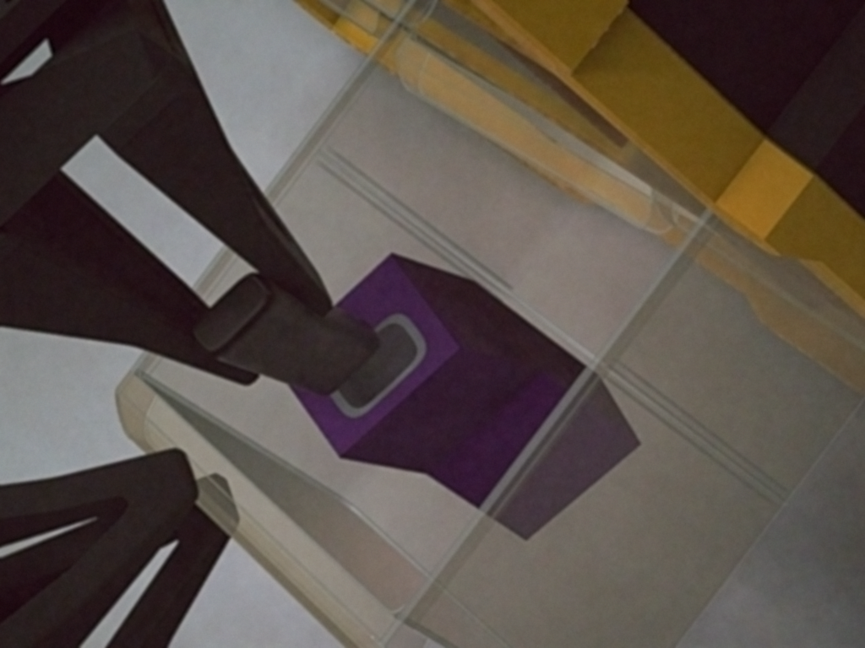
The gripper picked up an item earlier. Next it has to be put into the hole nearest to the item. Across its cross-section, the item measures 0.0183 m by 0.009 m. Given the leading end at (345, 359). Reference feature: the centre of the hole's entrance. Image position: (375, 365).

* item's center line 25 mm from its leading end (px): (298, 340)
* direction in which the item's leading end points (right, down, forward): [0.34, 0.16, 0.93]
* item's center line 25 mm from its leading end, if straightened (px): (289, 345)
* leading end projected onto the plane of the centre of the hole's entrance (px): (357, 362)

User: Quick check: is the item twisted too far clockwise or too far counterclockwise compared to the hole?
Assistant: counterclockwise

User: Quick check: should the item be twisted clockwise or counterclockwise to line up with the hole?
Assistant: clockwise

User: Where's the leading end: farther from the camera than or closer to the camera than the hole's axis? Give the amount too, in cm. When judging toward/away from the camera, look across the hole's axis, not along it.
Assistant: 0.44 cm farther

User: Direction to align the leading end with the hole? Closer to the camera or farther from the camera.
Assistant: closer

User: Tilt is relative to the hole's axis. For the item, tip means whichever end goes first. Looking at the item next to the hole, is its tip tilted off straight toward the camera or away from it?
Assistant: Its tip is tilted off away from the camera.

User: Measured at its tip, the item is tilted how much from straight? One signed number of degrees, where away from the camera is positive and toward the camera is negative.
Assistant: +4°

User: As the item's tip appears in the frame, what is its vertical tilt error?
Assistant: Tip tilted down
